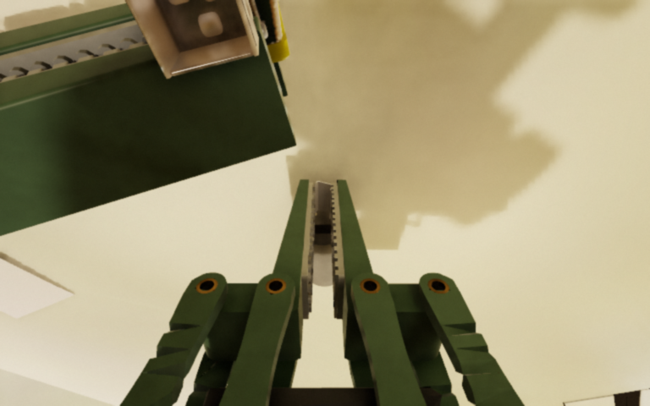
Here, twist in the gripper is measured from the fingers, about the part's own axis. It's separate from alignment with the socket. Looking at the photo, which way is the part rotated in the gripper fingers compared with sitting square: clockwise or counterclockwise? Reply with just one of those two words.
clockwise
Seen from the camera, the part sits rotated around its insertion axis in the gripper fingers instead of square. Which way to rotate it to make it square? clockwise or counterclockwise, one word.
counterclockwise
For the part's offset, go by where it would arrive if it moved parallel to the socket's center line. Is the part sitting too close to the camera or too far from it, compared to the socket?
Too far
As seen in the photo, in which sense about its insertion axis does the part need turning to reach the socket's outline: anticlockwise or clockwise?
anticlockwise
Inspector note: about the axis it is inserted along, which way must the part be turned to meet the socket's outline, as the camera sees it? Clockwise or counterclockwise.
counterclockwise
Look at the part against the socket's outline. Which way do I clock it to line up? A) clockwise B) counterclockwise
B
